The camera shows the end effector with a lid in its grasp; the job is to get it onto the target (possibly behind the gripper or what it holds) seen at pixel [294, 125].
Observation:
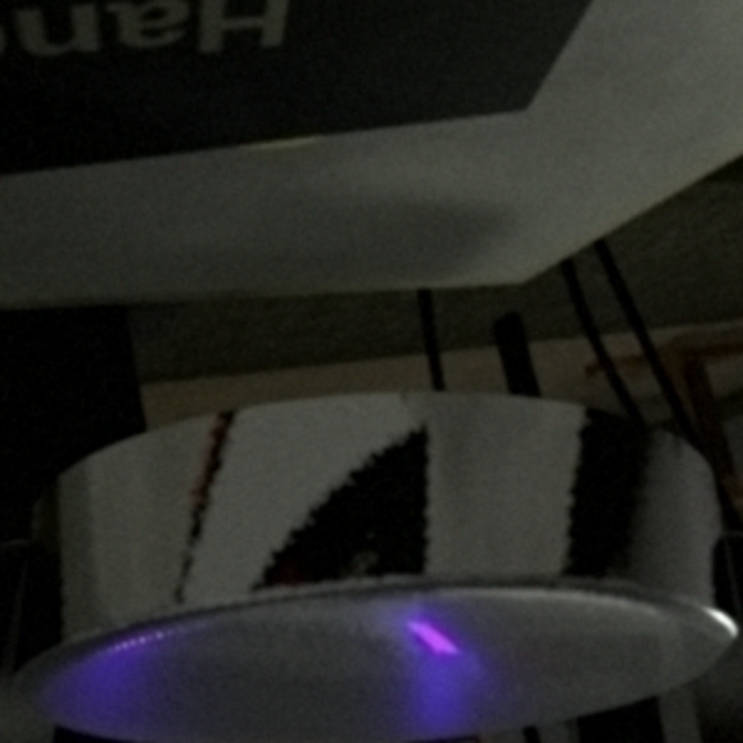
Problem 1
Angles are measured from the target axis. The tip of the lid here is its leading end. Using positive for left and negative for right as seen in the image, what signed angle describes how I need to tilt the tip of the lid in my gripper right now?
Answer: 11°

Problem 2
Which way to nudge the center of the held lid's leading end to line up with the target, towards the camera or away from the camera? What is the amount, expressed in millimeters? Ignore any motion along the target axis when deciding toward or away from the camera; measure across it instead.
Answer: away, 0.4 mm

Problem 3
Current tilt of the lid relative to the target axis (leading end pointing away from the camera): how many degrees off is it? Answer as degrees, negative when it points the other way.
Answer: 14

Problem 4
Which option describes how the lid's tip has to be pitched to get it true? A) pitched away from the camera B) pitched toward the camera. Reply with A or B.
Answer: B
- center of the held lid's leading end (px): [388, 527]
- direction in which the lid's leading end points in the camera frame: [-0.10, -0.87, 0.47]
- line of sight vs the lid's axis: 72 degrees
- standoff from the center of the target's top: 42.8 mm
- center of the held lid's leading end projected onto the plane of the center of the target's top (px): [296, 123]
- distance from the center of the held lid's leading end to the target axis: 0.5 mm
